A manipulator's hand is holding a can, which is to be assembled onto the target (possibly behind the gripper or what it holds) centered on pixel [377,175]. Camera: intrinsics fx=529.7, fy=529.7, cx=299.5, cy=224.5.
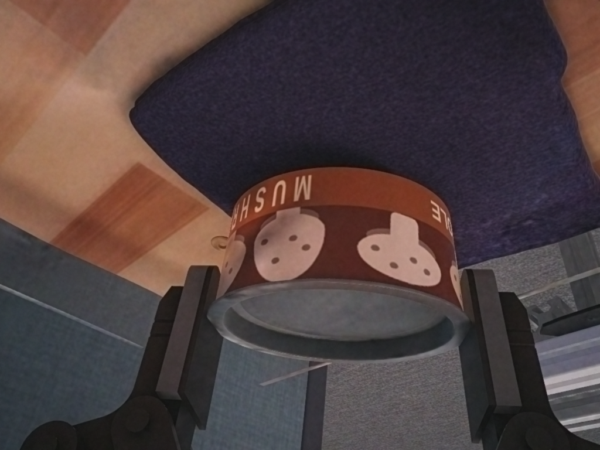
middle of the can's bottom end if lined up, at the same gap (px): (378, 198)

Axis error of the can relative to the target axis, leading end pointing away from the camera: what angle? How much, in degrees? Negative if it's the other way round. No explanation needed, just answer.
-12

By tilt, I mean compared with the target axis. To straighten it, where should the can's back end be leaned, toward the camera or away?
It should be leaned toward the camera.

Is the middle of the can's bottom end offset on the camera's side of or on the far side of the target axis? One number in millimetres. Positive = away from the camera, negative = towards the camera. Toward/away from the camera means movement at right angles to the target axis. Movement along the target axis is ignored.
12

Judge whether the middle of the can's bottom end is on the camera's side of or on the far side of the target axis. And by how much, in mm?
far side, 12 mm
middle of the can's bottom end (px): (339, 226)
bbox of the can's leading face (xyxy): [232, 165, 450, 269]
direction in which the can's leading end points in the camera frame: [0.07, -0.88, 0.47]
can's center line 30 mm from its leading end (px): (336, 328)
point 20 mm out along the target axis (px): (378, 230)
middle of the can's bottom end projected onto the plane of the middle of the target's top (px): (340, 204)
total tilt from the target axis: 12 deg
